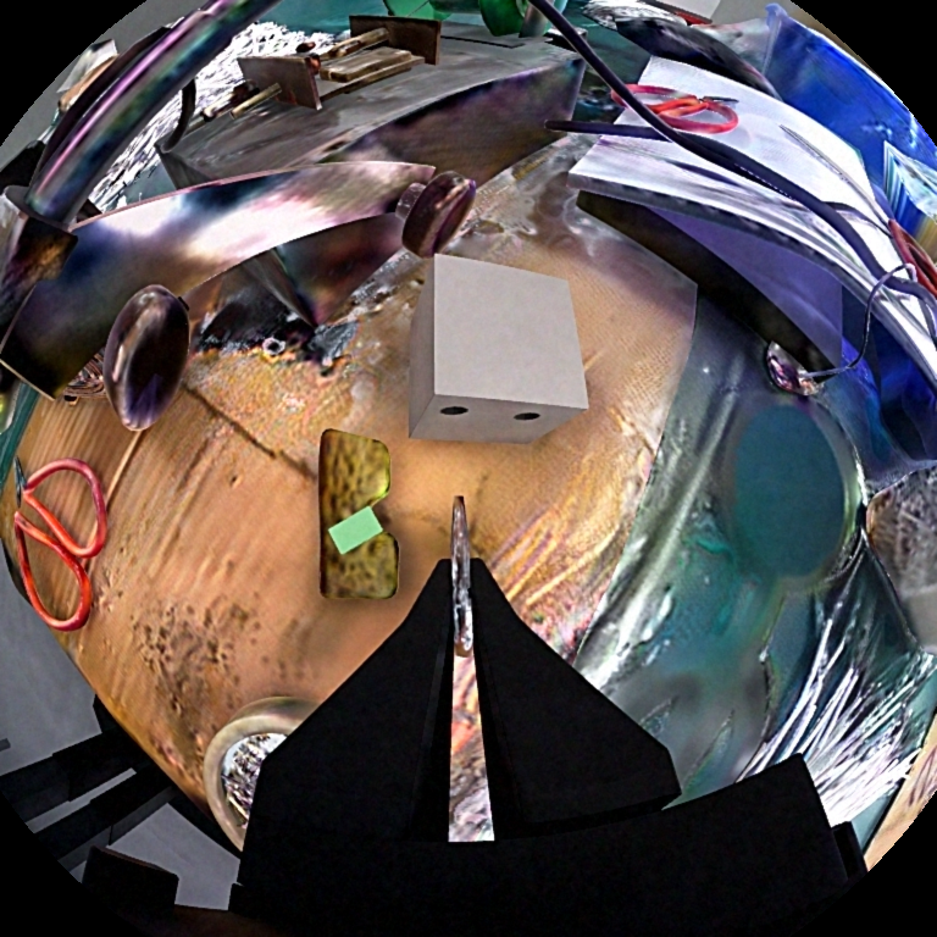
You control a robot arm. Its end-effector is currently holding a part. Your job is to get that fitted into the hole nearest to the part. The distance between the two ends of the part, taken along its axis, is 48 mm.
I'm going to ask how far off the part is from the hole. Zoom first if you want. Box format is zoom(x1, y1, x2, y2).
zoom(280, 390, 560, 670)
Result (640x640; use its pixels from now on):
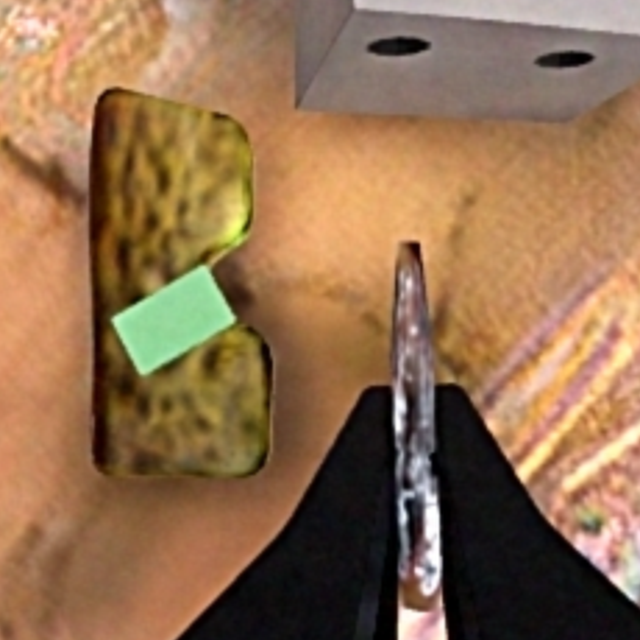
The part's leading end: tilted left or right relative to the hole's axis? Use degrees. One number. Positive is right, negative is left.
0
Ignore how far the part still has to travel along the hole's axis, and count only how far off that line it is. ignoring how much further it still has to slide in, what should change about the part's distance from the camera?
make it closer
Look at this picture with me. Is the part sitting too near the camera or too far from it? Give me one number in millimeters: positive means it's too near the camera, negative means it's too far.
-2.8 mm
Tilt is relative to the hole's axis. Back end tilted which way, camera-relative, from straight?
Away from the camera.
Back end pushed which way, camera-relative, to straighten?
Toward the camera.
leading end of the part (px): [408, 240]
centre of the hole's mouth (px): [398, 46]
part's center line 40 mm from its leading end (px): [418, 549]
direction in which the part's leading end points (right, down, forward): [-0.03, -1.00, -0.04]
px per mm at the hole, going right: 8.2
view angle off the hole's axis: 70°
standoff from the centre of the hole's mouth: 23.3 mm
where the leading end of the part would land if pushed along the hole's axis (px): [402, 54]
